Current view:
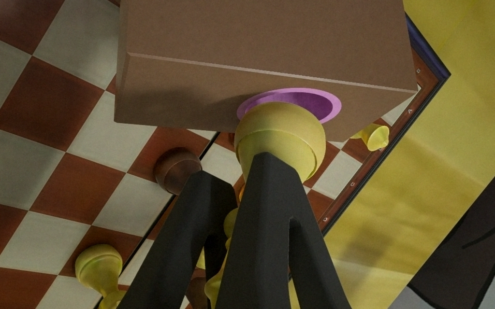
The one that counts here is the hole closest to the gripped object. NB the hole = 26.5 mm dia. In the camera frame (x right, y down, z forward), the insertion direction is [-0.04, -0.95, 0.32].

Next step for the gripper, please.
Tilt the gripped object's tail end 12° right and 24° farther from the camera, pivoting on its leading end. Move the gripped object 0.0023 m right and 0.0046 m farther from the camera. Then slide it straight in.

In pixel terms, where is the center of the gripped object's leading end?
[282, 132]

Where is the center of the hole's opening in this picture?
[288, 111]

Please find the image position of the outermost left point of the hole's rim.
[245, 115]

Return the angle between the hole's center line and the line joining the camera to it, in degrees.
66

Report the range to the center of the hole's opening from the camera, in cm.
14.4 cm

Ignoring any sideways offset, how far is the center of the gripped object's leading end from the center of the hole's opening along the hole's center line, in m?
0.0083 m

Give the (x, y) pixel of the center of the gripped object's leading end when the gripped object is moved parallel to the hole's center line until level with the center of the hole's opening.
[280, 105]

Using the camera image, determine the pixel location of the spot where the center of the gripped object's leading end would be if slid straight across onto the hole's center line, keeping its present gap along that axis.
[290, 137]
